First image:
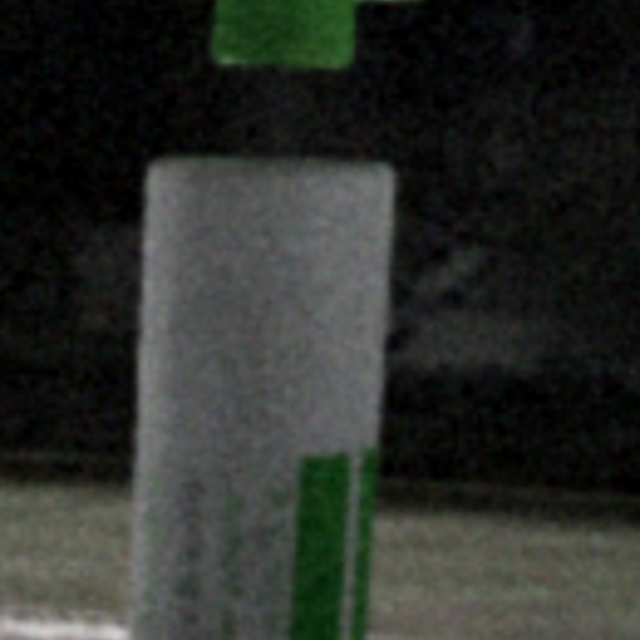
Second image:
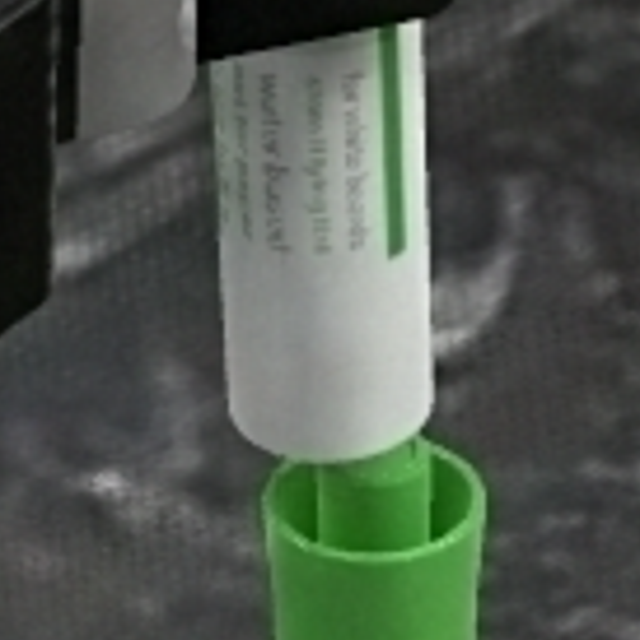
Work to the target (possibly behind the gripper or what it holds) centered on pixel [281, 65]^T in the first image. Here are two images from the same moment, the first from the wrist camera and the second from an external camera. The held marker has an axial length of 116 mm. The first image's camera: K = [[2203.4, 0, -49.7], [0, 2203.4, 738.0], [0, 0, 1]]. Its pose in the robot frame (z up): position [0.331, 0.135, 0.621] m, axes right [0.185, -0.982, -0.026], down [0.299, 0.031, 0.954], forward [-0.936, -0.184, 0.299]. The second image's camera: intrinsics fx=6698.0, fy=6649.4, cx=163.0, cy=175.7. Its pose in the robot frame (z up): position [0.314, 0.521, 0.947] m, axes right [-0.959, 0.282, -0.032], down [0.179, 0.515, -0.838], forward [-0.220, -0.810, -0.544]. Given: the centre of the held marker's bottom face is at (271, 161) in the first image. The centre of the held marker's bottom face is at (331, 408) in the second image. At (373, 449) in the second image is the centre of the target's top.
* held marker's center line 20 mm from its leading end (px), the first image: (256, 450)
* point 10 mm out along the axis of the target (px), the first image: (271, 212)
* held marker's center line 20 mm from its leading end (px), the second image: (321, 207)
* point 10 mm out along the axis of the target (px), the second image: (371, 352)
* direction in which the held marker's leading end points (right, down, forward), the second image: [0.05, 0.84, 0.54]
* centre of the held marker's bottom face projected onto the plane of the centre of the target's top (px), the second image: (332, 470)
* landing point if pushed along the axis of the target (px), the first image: (277, 65)
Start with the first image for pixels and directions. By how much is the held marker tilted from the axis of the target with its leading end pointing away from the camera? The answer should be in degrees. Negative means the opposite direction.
0.7
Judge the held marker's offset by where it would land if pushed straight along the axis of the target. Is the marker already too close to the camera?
Yes
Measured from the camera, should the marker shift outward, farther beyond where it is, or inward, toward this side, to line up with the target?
Outward
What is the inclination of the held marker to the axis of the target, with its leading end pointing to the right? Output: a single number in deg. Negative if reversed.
-1.0
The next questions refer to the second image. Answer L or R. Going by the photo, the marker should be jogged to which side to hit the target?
R
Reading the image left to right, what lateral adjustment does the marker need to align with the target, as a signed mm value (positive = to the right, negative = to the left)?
+3.5 mm
